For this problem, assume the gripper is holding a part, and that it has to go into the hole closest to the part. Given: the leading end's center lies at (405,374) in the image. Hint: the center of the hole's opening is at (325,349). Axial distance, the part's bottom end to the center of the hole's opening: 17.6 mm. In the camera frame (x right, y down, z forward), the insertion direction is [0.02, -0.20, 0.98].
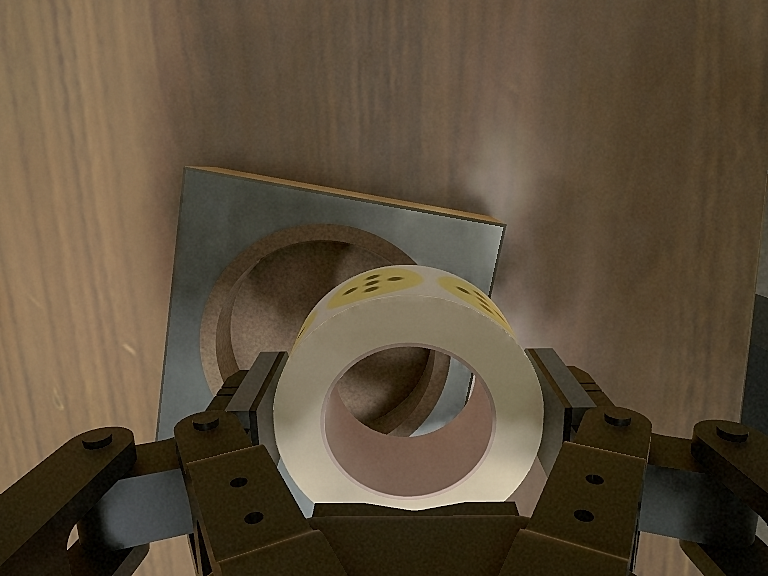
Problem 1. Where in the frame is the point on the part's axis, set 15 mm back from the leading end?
(406,399)
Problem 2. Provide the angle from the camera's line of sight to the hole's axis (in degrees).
19 deg
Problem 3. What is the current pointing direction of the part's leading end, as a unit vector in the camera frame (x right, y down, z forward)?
[0.01, -0.28, 0.96]
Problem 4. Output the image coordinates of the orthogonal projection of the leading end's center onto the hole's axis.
(317,368)
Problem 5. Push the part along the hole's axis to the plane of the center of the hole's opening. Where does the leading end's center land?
(404,354)
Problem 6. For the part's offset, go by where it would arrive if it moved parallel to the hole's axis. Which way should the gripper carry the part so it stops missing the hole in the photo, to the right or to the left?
It should carry it to the left.
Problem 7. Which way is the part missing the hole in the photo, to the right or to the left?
It's missing it to the right.
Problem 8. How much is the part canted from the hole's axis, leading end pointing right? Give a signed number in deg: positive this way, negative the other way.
-1
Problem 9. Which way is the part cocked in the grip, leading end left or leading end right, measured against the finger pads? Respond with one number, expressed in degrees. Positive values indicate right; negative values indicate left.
0
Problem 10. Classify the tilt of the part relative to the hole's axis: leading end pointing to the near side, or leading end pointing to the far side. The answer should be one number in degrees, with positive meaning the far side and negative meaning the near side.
-5
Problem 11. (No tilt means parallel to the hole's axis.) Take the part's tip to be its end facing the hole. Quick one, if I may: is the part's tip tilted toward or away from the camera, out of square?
Toward
